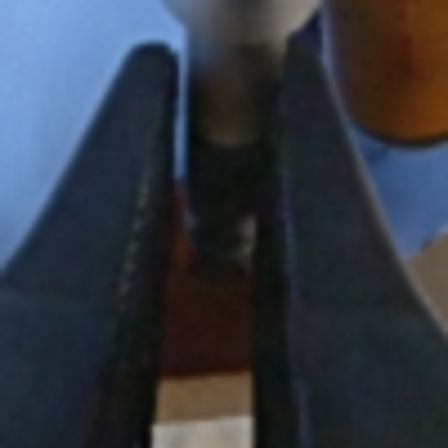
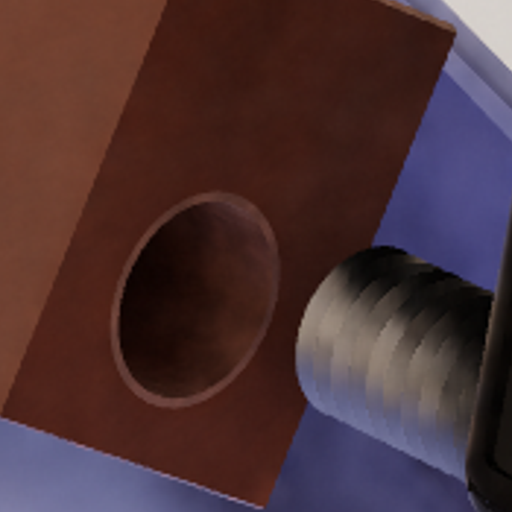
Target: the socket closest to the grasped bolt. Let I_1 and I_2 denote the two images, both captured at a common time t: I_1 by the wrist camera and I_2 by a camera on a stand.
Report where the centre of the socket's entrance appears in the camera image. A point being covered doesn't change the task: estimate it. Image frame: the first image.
[218, 250]

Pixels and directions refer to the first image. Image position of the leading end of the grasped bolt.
[221, 231]

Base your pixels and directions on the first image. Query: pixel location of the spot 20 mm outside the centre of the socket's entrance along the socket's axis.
[225, 182]

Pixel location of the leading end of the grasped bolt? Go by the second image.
[354, 327]

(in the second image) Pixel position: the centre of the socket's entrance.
[195, 300]

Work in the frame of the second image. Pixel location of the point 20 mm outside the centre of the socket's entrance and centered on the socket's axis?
[475, 422]

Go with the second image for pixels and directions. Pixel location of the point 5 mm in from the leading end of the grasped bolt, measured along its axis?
[423, 360]

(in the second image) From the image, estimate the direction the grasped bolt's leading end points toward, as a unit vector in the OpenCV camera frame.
[-0.65, -0.31, 0.69]

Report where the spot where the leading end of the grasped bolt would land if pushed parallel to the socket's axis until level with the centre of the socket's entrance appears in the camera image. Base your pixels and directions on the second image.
[213, 266]

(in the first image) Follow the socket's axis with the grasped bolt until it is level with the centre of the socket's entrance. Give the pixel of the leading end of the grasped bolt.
[218, 262]

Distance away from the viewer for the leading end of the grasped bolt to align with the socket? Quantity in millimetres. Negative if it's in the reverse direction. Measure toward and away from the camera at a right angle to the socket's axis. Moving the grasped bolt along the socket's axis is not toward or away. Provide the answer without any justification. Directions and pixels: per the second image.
-0.2

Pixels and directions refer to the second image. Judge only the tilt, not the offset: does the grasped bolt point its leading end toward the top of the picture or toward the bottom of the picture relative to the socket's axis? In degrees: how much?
2° up

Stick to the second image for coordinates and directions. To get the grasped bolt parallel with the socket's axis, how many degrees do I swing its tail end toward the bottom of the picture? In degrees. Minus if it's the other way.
-2
